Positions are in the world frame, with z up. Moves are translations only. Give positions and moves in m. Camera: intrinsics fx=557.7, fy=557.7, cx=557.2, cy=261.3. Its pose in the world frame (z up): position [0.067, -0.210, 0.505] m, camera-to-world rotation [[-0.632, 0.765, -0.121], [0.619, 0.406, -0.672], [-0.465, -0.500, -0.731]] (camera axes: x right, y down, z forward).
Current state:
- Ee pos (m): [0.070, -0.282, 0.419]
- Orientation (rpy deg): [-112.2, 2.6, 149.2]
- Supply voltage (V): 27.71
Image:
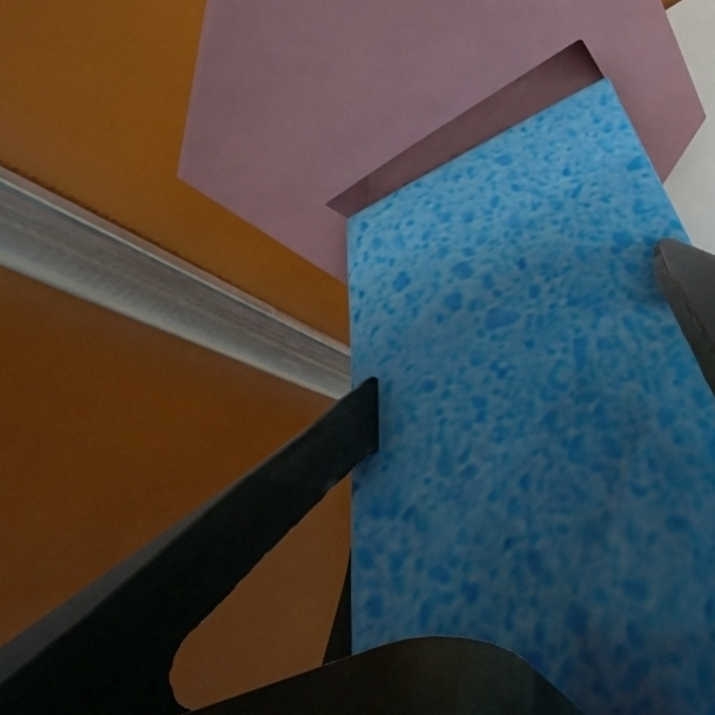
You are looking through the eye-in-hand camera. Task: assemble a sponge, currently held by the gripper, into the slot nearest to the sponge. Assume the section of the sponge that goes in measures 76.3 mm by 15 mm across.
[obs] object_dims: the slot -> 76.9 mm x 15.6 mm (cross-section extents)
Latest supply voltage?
27.71 V
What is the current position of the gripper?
[0.070, -0.282, 0.419]
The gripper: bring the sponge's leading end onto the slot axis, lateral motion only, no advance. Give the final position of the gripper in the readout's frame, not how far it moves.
[0.071, -0.282, 0.426]
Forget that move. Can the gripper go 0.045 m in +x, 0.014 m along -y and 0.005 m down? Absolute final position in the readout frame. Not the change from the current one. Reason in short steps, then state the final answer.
Now at [0.070, -0.282, 0.419]
Move by [0.045, -0.014, -0.005]
x: 0.070 + 0.045 = 0.115
y: -0.282 - 0.014 = -0.296
z: 0.419 - 0.005 = 0.414
Answer: [0.115, -0.296, 0.414]
